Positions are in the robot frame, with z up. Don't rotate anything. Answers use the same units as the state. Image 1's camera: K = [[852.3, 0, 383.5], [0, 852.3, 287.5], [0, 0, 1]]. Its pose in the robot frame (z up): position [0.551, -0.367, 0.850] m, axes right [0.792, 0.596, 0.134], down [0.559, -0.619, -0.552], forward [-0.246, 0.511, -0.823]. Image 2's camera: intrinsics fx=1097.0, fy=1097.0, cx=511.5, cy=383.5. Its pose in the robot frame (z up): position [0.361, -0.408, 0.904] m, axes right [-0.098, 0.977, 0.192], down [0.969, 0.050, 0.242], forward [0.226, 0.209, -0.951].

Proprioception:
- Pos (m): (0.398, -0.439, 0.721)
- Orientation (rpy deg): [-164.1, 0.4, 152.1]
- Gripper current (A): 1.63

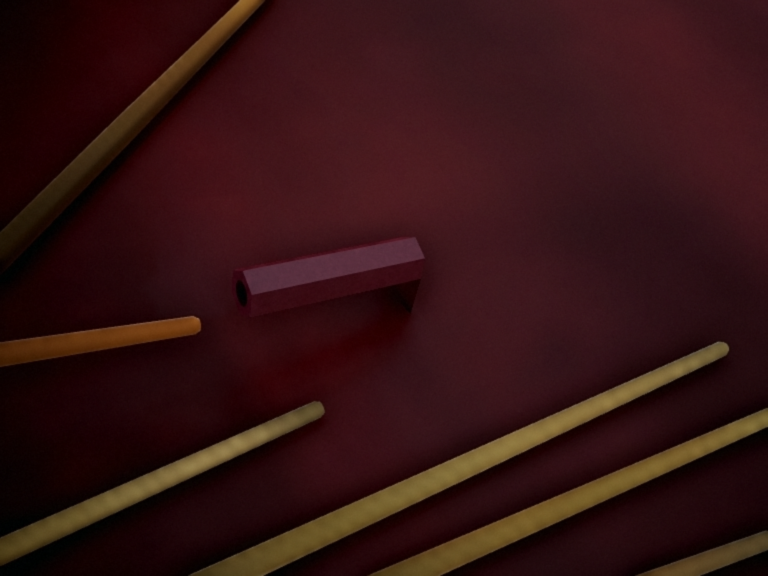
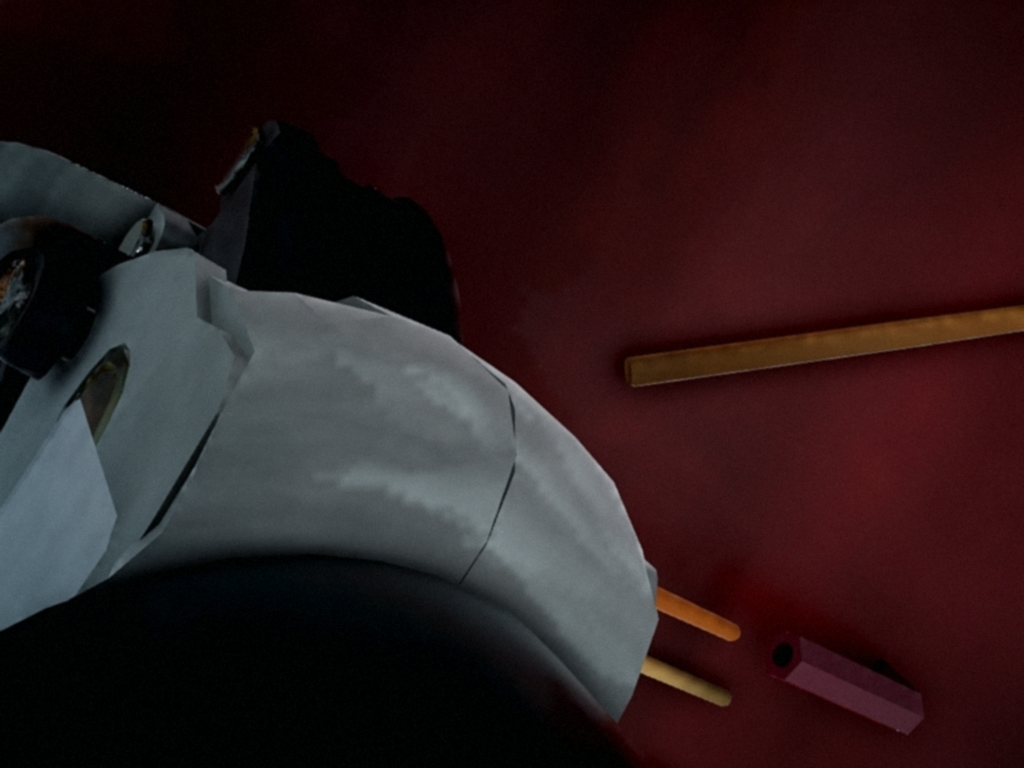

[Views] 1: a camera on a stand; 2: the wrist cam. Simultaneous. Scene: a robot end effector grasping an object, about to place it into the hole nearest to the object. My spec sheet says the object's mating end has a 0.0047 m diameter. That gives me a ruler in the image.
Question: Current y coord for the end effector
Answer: -0.439 m

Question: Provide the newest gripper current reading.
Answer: 1.63 A
